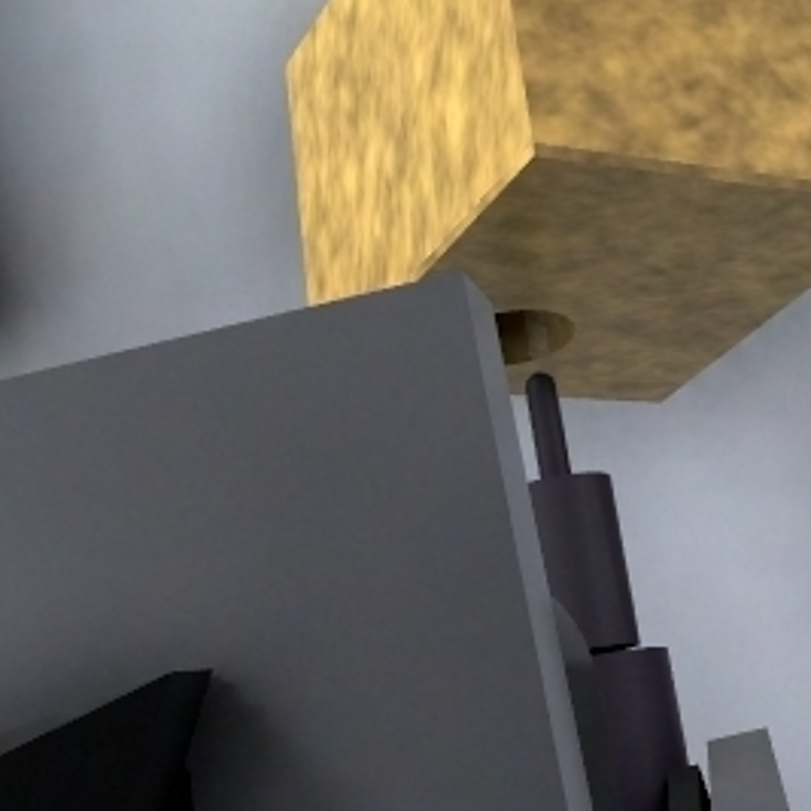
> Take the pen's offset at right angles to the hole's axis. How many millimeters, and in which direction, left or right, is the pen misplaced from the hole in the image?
1.8 mm, right
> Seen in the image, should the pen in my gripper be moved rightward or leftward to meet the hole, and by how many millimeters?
Leftward, 1.8 mm
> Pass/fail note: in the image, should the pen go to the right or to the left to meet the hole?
To the left
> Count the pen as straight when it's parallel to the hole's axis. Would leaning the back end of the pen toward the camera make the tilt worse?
No
